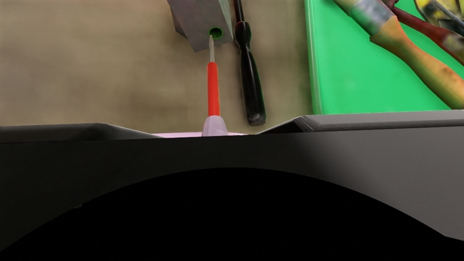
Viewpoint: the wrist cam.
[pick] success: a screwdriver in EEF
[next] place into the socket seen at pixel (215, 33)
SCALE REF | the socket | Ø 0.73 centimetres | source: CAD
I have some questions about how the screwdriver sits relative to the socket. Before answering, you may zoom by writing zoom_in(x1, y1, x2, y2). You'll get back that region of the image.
zoom_in(160, 0, 270, 110)
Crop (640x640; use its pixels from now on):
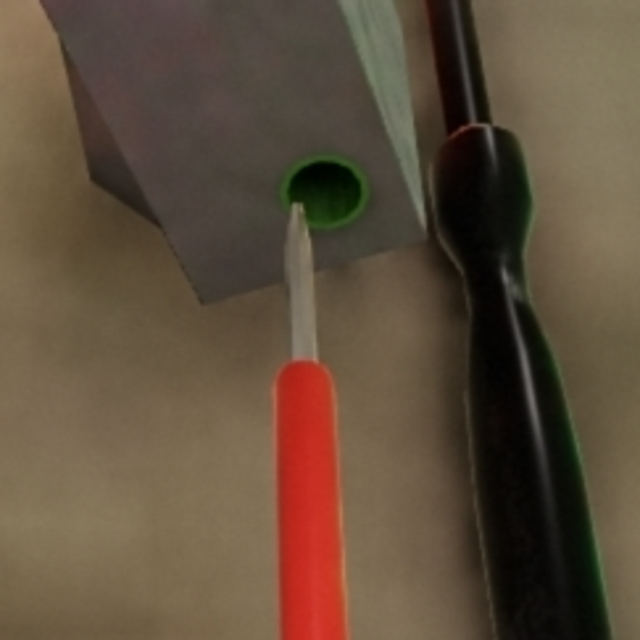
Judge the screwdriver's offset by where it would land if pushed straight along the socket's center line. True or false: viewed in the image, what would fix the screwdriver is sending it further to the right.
True
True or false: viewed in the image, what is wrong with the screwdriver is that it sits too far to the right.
False
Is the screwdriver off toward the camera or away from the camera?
toward the camera
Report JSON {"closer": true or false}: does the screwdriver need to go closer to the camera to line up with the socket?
{"closer": false}
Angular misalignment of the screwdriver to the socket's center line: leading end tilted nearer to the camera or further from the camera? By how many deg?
2 degrees further
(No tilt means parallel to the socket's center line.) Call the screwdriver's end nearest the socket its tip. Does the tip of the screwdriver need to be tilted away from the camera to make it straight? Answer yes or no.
no
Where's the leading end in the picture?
(296, 207)
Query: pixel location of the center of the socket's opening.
(324, 192)
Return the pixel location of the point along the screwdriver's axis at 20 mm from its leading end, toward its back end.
(302, 364)
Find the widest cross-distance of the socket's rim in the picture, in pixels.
74
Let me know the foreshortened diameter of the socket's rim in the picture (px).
61
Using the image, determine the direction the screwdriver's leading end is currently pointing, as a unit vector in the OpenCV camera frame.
[-0.07, -0.81, 0.58]
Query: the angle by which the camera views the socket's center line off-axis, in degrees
38
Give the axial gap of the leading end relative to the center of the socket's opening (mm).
16.8
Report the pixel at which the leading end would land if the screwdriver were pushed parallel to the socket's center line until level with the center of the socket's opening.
(289, 87)
